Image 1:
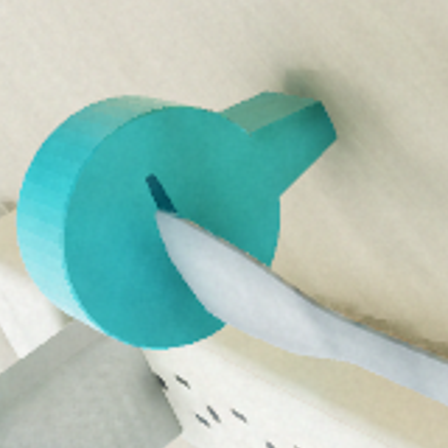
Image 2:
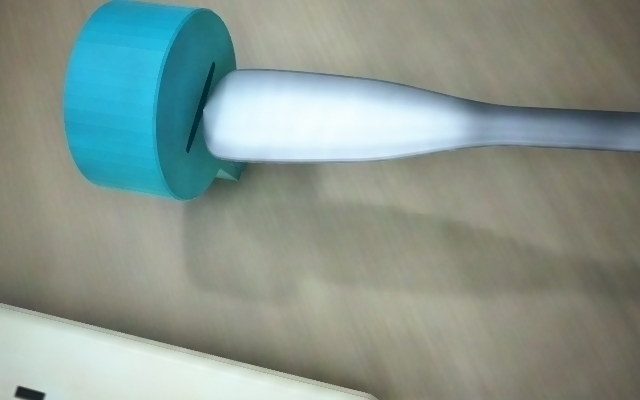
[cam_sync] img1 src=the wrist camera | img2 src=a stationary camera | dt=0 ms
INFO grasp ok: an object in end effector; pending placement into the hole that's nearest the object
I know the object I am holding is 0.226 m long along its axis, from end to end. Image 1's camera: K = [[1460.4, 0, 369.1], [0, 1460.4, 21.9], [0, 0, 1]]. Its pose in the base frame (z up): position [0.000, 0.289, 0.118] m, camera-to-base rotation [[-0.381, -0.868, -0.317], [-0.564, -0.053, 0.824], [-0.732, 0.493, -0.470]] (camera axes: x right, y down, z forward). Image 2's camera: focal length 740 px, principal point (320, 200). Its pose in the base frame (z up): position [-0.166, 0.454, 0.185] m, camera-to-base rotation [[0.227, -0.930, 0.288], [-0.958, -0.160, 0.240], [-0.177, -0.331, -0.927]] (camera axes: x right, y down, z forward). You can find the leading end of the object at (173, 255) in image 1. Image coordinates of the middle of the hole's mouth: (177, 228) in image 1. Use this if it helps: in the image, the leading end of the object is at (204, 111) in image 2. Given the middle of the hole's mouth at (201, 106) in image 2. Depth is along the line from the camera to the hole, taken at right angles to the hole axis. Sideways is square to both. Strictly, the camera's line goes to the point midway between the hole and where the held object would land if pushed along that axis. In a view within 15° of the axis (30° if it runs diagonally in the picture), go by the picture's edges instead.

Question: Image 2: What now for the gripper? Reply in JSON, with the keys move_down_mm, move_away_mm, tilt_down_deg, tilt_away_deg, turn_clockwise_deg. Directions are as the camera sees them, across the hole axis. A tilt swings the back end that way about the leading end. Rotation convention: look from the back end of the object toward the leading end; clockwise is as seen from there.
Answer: {"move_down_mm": -0.9, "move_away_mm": 4.5, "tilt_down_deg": 3, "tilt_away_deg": 1, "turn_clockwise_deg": 0}
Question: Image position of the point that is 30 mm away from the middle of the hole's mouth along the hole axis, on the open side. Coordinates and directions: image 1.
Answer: (260, 259)
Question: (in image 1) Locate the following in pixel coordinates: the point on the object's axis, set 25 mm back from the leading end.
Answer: (234, 281)
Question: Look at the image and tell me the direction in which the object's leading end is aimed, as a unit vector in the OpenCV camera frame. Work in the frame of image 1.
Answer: [-0.51, -0.03, 0.86]
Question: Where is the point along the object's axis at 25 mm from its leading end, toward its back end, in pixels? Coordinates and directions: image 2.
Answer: (310, 119)
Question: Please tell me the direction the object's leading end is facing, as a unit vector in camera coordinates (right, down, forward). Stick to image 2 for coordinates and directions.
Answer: [-0.96, -0.10, 0.27]
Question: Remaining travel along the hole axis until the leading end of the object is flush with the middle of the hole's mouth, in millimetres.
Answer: 3.0 mm
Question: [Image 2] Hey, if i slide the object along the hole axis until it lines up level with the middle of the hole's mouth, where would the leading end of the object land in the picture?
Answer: (192, 109)
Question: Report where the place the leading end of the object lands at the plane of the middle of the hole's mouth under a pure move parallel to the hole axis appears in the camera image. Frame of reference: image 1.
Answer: (166, 252)
